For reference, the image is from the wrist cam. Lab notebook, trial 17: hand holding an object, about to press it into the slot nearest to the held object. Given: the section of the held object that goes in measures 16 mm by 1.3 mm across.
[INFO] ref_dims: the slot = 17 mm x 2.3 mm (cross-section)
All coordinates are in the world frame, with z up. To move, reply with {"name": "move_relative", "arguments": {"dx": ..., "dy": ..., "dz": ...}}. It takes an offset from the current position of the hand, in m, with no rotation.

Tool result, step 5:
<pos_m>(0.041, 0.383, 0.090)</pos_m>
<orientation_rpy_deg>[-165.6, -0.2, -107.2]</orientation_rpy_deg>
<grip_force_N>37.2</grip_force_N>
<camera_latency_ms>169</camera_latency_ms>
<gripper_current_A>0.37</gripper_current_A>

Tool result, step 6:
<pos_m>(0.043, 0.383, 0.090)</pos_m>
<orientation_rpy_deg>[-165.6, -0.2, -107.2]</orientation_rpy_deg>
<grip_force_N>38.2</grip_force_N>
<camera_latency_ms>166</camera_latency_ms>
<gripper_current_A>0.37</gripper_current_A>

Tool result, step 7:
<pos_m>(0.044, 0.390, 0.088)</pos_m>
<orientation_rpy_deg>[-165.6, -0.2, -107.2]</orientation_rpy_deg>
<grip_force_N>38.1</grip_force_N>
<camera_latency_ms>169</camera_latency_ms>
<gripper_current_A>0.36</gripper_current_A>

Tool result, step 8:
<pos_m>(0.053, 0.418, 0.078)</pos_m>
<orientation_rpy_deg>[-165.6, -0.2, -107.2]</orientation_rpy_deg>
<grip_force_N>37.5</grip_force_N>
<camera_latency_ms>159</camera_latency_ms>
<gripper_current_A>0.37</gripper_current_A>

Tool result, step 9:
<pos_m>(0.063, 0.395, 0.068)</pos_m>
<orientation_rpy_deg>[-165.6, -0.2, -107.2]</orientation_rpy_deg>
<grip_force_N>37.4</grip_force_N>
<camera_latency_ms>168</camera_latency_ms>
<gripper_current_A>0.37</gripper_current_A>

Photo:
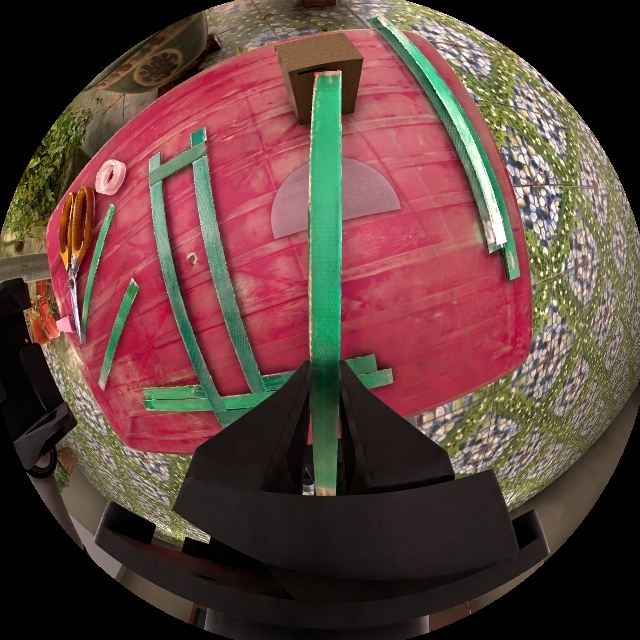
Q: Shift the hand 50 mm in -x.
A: {"name": "move_relative", "arguments": {"dx": -0.050, "dy": 0.000, "dz": 0.000}}
